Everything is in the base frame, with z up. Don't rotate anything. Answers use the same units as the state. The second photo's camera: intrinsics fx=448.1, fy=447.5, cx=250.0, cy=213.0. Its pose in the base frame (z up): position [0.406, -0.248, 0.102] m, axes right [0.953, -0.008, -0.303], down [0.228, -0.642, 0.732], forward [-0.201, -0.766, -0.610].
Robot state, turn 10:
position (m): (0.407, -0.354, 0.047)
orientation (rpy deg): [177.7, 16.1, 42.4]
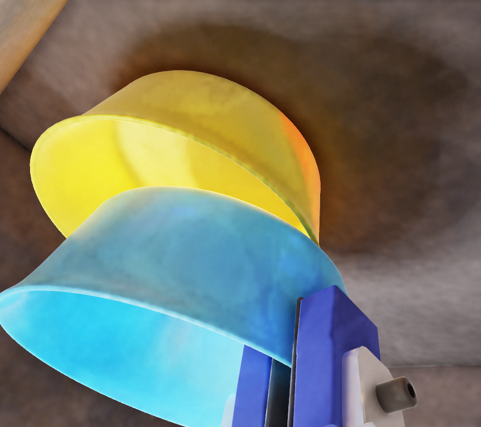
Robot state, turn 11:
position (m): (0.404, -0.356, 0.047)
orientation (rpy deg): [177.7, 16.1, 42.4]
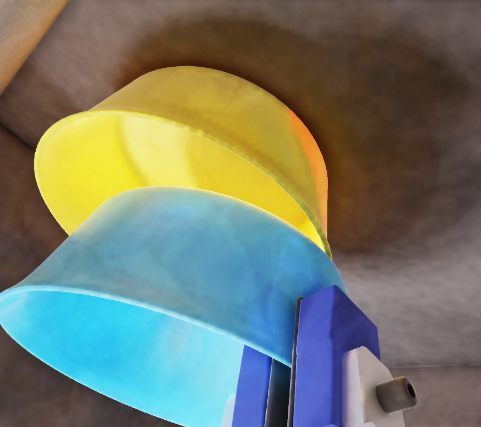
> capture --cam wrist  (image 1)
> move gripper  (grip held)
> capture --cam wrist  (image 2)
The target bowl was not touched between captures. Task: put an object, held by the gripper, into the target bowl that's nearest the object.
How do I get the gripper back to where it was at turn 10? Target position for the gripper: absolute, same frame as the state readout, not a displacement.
(0.407, -0.354, 0.047)
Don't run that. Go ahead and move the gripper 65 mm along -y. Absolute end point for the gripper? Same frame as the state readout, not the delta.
(0.404, -0.421, 0.047)
